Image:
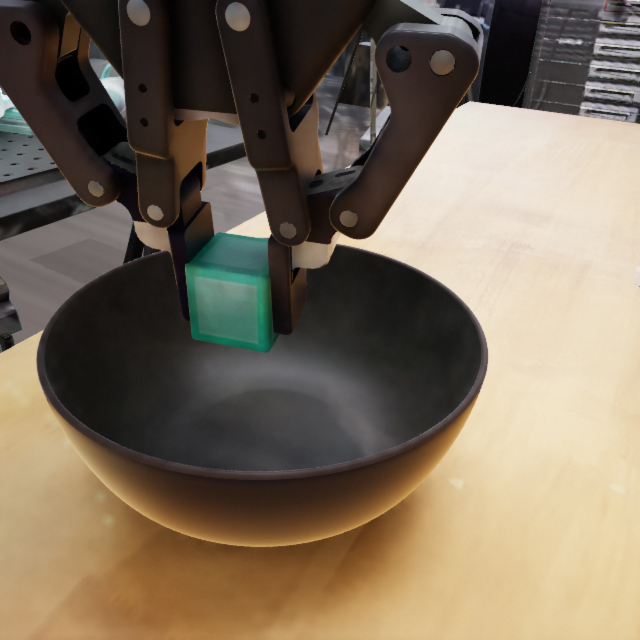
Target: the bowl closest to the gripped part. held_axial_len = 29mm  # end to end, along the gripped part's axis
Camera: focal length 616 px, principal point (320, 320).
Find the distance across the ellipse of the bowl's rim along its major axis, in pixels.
438
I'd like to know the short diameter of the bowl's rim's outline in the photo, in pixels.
230
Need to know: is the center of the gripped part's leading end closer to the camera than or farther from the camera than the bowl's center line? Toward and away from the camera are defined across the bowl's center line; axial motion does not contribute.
Closer
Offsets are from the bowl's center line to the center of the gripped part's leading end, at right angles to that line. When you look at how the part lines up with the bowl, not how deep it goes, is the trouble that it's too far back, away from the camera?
No
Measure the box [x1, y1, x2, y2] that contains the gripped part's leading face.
[190, 301, 293, 354]
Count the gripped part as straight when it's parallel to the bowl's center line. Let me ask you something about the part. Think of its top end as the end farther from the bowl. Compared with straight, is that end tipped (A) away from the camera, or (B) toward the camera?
B
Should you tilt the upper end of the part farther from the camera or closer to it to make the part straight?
farther
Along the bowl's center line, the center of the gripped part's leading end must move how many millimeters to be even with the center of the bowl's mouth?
10 mm
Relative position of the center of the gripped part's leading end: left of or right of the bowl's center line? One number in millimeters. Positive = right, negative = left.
-9
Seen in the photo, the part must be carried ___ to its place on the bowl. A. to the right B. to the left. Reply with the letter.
A
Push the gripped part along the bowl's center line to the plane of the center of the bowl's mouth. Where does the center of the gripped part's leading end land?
(244, 350)
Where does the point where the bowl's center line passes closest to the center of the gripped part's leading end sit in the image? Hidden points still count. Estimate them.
(268, 298)
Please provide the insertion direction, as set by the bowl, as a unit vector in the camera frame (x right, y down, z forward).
[-0.04, 0.86, 0.50]
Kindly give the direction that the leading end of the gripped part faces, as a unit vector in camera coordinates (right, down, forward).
[-0.03, 0.84, 0.54]
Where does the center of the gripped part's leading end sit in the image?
(243, 326)
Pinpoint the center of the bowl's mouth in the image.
(268, 320)
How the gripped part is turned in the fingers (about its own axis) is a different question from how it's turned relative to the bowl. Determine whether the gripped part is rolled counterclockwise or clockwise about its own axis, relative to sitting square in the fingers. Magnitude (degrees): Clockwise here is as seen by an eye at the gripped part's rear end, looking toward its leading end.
1.7° clockwise
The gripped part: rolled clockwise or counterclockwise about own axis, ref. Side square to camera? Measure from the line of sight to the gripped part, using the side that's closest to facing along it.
Clockwise
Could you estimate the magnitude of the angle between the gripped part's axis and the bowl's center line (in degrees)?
2.3
